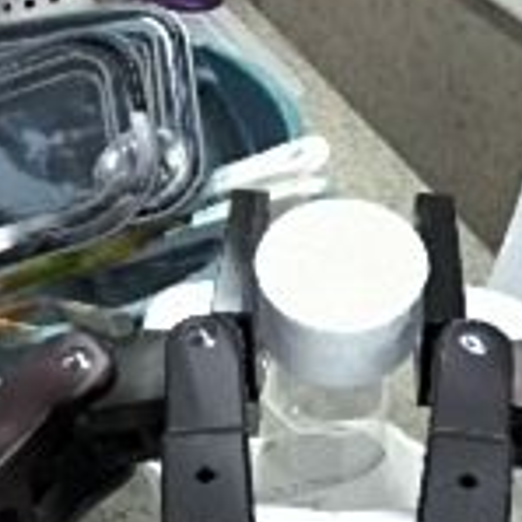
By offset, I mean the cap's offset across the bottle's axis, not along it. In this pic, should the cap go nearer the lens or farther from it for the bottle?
Nearer
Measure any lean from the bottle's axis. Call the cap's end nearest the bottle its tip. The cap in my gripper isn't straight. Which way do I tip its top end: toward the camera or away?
Away from the camera.
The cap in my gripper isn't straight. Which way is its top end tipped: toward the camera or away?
Toward the camera.
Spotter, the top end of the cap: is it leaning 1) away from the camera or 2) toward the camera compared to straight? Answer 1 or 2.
2
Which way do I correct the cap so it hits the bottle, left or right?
left
